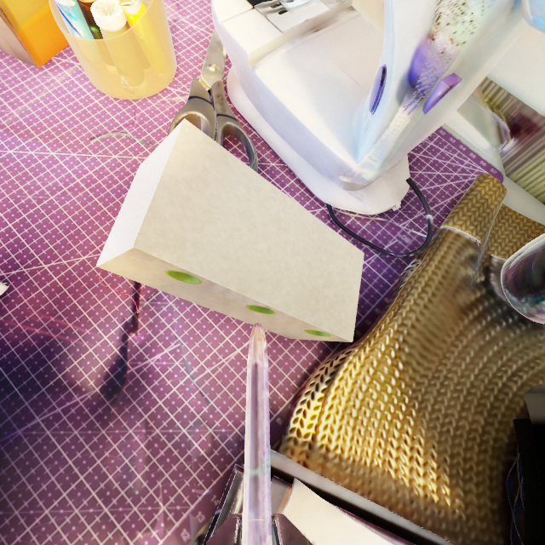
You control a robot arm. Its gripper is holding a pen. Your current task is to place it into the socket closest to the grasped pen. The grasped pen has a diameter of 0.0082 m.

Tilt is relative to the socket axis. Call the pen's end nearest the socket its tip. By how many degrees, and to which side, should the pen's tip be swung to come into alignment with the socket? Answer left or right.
11.2 degrees, right
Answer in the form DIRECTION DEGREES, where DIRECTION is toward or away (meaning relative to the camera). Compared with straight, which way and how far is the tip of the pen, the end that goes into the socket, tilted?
away 21.9
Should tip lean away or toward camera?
toward
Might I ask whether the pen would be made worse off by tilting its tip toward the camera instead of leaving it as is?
No
